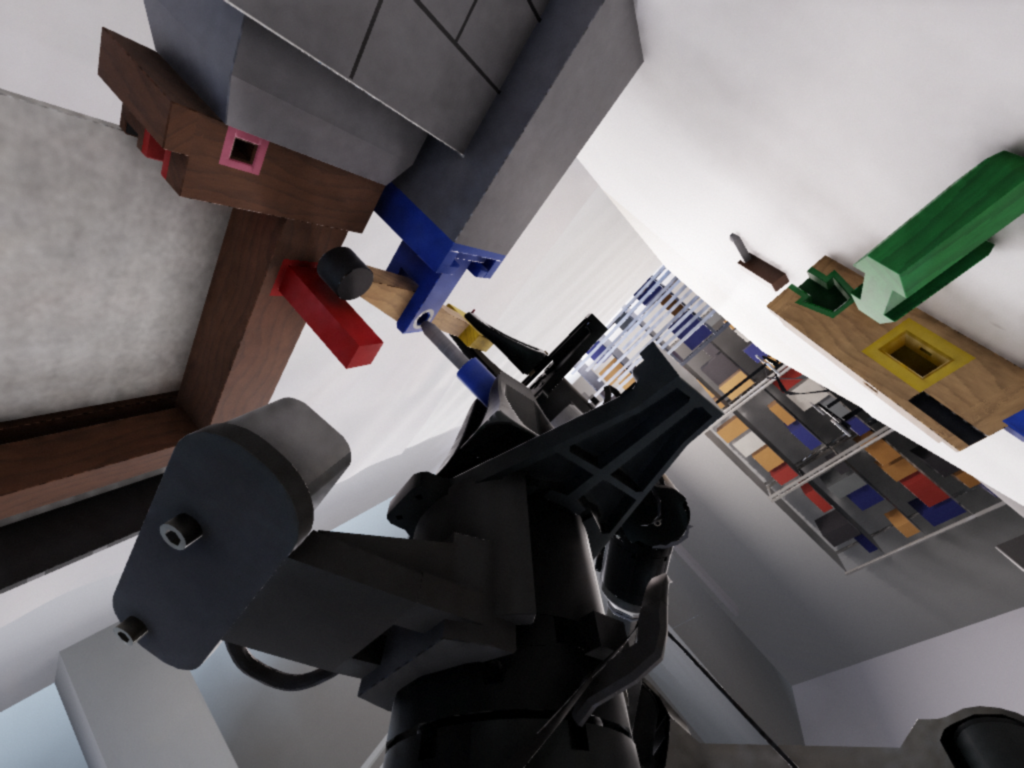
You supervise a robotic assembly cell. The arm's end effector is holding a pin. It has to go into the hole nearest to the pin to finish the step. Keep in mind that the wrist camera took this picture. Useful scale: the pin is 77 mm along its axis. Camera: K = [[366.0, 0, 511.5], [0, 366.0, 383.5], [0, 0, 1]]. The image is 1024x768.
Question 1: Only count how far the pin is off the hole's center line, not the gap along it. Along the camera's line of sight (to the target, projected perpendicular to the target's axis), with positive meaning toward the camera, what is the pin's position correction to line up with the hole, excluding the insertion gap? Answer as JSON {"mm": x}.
{"mm": -7}

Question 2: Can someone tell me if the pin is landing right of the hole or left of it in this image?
It's landing left of it.

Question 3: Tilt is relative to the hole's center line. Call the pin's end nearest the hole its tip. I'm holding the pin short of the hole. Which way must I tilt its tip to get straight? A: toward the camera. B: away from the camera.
B
